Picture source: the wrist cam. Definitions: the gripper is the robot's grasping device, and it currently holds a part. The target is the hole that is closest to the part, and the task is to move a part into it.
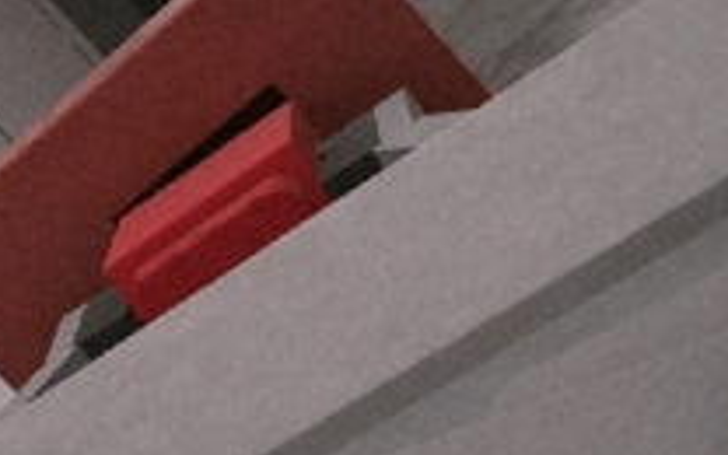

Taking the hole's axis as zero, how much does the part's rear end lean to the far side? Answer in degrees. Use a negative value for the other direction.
0.2
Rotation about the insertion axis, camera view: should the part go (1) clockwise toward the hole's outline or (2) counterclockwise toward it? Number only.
2
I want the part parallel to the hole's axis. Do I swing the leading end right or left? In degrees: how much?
left, 0.8°
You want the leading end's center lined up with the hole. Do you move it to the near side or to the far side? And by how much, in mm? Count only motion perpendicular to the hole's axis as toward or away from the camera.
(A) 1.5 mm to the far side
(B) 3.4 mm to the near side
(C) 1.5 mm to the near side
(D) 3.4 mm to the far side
C
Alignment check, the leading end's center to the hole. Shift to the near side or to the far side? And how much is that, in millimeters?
near side, 1.5 mm
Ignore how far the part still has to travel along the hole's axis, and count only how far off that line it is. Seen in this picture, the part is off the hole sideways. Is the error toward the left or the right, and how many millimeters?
Toward the right, 1.0 mm
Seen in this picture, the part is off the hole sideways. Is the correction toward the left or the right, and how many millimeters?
Toward the left, 1.0 mm
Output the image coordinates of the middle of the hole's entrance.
[262, 230]
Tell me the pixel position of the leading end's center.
[268, 242]
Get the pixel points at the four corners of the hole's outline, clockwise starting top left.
[109, 219], [271, 81], [418, 241], [253, 369]
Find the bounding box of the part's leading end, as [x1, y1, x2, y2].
[120, 98, 420, 376]
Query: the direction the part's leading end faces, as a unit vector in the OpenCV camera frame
[0.12, -0.26, 0.96]
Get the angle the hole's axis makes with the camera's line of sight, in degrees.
21.8°
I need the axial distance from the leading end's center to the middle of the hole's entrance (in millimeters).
0.7 mm
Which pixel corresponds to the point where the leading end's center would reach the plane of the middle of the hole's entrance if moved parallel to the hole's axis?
[268, 240]
